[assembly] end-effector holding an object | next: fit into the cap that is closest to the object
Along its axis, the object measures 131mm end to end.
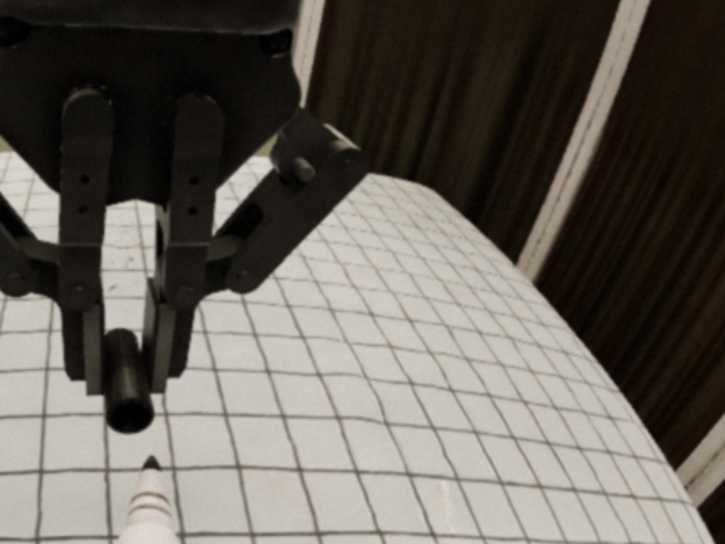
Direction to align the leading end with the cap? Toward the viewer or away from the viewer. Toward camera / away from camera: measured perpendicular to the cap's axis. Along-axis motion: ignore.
away
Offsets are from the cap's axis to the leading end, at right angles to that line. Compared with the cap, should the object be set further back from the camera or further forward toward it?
Further back
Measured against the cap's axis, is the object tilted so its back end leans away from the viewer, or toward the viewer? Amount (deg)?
1.4° toward
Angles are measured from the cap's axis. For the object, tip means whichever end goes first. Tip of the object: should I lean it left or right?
Left.
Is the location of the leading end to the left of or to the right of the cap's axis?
right
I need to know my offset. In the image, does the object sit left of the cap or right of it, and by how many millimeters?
Right of it, 4.7 mm
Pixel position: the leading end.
(151, 456)
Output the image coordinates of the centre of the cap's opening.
(130, 417)
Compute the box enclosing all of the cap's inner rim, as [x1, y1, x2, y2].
[110, 402, 150, 431]
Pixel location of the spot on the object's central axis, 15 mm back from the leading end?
(150, 495)
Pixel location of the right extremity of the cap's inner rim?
(150, 414)
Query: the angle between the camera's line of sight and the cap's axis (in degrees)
42.3
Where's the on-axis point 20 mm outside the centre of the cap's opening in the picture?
(136, 461)
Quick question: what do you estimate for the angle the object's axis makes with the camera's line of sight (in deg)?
45.4
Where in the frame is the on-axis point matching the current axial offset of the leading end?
(138, 475)
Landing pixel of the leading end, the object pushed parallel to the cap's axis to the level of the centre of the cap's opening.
(142, 399)
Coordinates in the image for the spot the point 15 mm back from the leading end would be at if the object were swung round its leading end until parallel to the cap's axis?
(158, 495)
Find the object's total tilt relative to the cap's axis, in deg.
8.5
